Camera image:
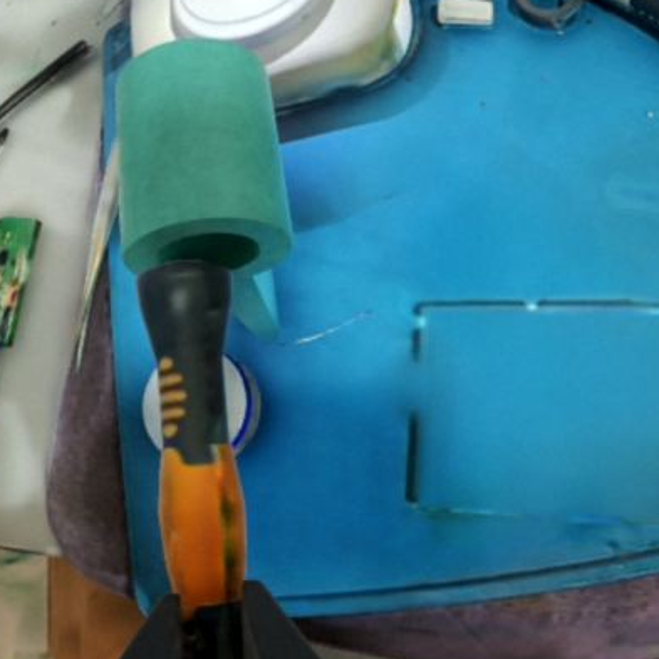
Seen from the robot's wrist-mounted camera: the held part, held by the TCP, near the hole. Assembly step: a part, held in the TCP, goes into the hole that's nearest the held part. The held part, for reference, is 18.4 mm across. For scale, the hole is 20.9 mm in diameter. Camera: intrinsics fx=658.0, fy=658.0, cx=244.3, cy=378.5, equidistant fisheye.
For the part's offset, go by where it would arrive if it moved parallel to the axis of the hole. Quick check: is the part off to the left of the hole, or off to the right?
It's off to the left.
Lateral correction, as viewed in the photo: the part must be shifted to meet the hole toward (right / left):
Right
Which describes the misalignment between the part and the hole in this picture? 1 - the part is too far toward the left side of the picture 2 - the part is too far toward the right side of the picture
1
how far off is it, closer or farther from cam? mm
closer, 5 mm
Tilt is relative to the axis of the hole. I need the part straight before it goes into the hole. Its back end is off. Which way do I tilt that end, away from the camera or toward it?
Toward the camera.
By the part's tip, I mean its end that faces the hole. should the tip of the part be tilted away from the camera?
yes
